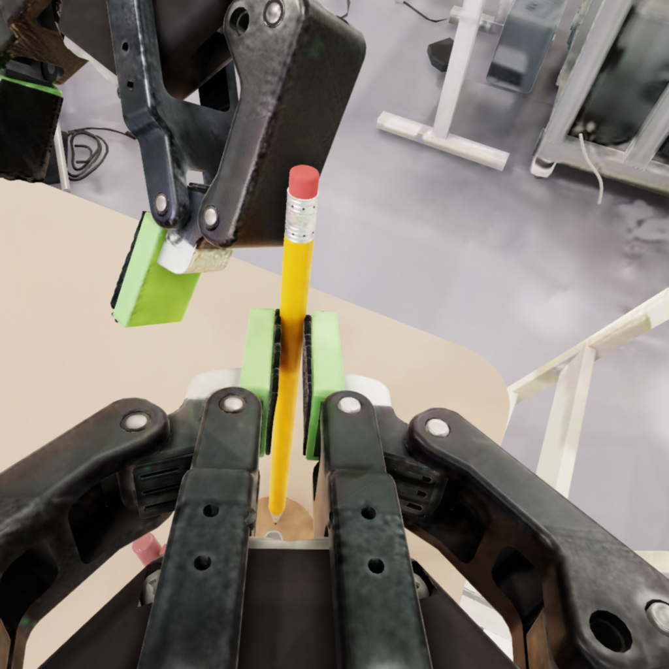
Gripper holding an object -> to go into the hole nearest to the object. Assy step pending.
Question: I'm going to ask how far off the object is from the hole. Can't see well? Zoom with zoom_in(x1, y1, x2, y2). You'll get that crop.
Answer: zoom_in(230, 480, 330, 580)
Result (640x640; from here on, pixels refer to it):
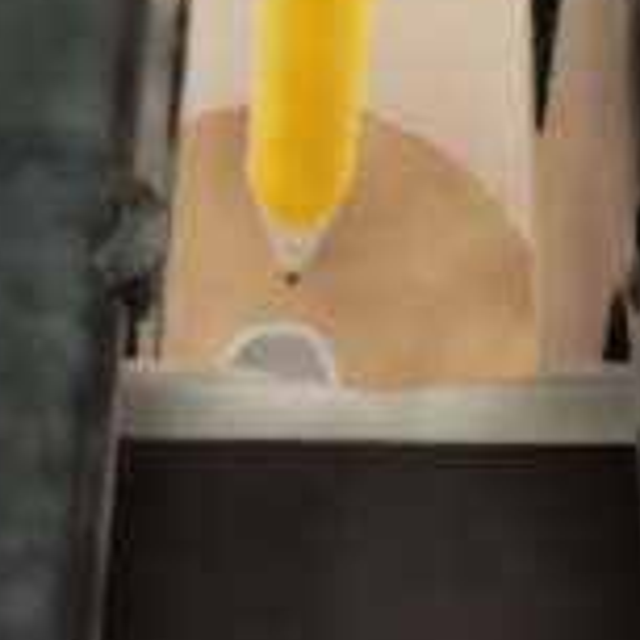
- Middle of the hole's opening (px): [275, 388]
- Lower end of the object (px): [291, 281]
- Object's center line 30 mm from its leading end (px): [306, 94]

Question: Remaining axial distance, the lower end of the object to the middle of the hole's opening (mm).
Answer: Unclear when looking along the axis: roughly 0 to 12 mm. A look from the side would settle it.
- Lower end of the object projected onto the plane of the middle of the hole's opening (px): [292, 290]

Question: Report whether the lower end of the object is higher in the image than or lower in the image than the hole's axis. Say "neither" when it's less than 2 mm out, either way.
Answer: Higher

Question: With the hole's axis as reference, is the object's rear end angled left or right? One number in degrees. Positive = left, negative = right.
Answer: -2.9

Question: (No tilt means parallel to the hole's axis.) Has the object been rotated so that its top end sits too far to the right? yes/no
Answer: yes

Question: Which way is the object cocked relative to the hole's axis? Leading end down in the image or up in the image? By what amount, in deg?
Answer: Down, 11.0 degrees

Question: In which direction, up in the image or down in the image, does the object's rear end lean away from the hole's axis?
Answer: Up
